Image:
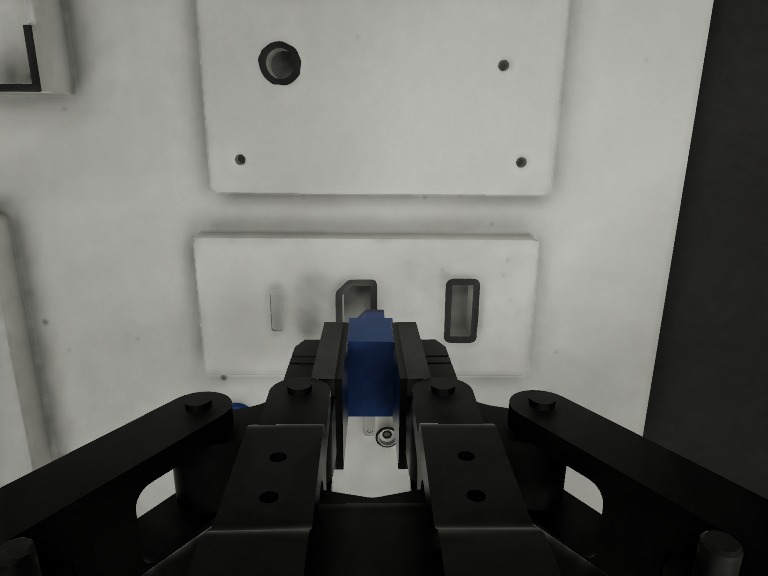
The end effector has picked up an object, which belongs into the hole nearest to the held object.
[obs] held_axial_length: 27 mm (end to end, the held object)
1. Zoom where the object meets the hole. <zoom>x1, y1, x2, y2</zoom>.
<zoom>300, 240, 480, 420</zoom>
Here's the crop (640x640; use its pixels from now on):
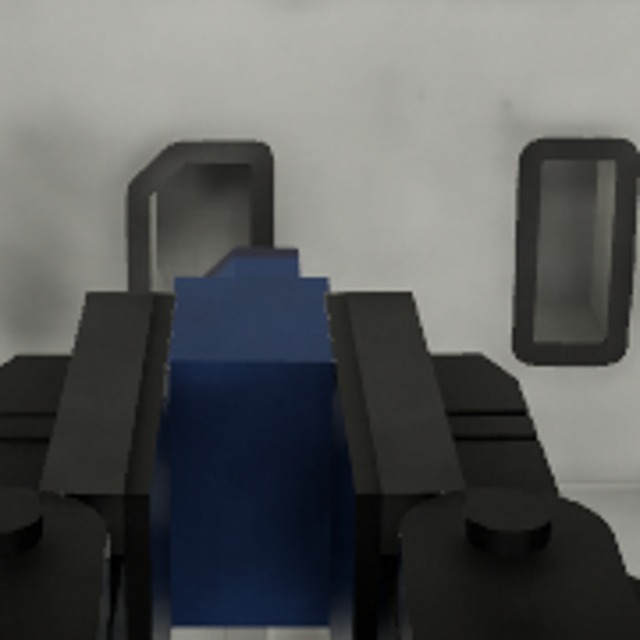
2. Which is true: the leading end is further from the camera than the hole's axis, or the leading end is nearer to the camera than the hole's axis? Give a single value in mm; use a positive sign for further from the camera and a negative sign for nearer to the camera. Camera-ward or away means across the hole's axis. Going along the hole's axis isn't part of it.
-3
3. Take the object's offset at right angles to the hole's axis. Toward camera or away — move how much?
3 mm away from the camera.
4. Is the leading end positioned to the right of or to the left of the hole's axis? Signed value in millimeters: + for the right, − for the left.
5
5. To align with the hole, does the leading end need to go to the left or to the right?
Left
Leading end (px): (250, 346)
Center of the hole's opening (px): (200, 253)
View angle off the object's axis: 23 degrees
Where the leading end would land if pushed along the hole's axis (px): (251, 225)
